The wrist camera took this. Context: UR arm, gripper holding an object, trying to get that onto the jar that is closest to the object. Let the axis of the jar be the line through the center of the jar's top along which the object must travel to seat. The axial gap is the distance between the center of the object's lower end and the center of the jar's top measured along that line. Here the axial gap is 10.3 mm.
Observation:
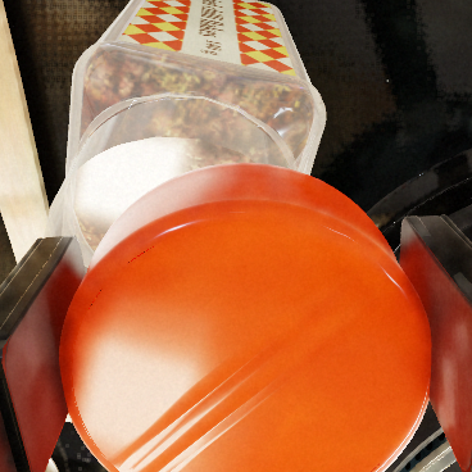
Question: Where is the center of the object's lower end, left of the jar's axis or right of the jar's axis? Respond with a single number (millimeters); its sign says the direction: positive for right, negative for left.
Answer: 12.4
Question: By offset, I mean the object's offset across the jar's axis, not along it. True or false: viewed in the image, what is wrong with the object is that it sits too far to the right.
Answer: True
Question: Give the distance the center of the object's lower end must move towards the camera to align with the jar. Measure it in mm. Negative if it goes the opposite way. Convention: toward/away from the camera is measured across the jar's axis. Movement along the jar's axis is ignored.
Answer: 4.8
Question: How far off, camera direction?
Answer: 4.8 mm too far from the camera.
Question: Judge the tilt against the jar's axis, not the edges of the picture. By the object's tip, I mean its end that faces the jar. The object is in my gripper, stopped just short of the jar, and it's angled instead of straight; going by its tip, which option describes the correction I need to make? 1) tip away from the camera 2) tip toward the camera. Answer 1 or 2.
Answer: 2
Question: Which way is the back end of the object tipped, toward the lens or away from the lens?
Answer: Toward the lens
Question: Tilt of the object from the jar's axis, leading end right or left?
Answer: Right
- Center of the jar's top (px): (175, 262)
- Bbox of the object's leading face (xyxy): [85, 163, 401, 443]
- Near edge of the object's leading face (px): (249, 161)
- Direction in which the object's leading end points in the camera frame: [0.05, -0.36, 0.93]
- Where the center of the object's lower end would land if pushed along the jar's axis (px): (238, 284)
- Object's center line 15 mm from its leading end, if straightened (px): (243, 376)
